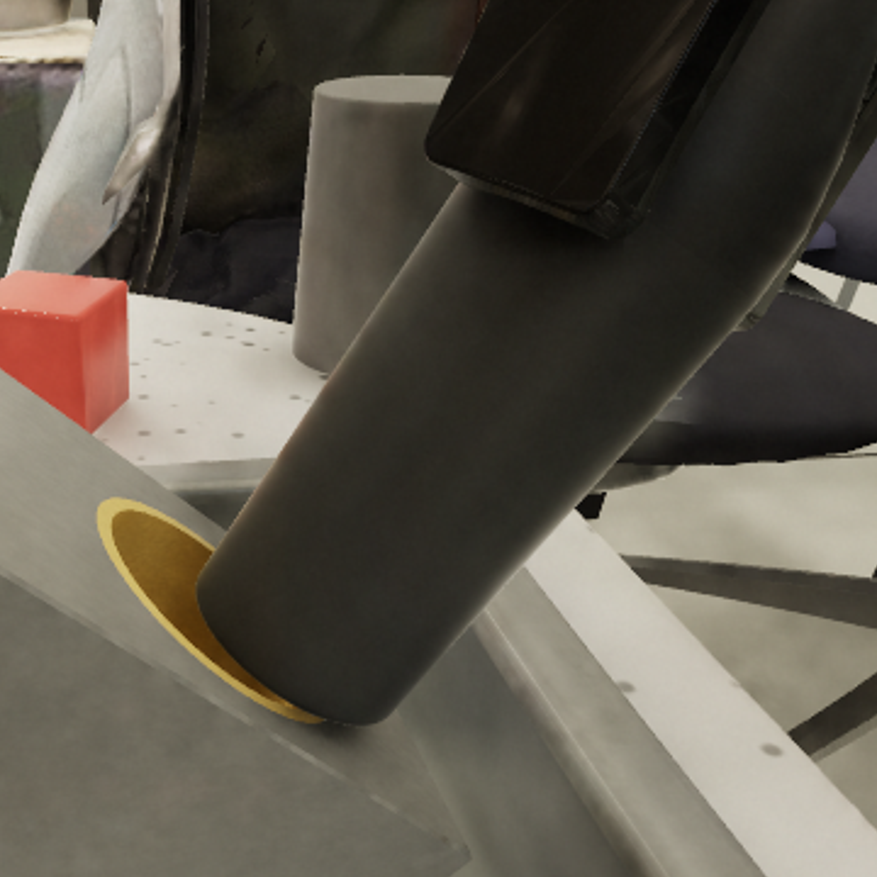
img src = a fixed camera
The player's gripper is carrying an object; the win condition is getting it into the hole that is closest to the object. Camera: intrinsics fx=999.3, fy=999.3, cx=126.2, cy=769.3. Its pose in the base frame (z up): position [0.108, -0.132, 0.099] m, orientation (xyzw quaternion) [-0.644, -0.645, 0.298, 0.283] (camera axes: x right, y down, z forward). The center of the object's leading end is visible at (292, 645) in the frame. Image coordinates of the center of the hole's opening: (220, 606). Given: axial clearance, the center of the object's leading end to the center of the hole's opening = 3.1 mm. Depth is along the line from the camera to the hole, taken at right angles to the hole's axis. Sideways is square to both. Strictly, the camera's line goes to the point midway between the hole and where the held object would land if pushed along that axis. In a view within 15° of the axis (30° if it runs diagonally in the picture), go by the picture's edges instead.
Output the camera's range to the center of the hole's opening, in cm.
14.1 cm
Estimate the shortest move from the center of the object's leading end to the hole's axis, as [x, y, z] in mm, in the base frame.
[-5.0, -7.8, 5.8]
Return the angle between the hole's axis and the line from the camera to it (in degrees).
73
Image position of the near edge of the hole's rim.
(183, 636)
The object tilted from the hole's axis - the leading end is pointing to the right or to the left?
Right
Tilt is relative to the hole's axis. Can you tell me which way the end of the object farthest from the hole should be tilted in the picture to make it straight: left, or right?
Right
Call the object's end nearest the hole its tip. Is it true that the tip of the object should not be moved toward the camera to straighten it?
No
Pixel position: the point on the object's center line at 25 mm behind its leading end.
(408, 495)
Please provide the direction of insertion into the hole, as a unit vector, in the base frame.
[0.08, -0.63, -0.77]
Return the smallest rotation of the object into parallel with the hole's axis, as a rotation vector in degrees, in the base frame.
[-10, -3, 2]
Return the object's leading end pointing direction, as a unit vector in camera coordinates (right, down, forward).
[-0.47, 0.67, 0.58]
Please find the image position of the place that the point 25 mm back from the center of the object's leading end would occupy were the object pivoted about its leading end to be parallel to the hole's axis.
(430, 507)
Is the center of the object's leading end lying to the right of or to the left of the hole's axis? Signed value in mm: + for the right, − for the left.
+11.0
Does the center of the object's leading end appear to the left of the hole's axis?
No
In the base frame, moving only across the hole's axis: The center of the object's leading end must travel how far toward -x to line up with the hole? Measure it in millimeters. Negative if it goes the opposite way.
+5.0
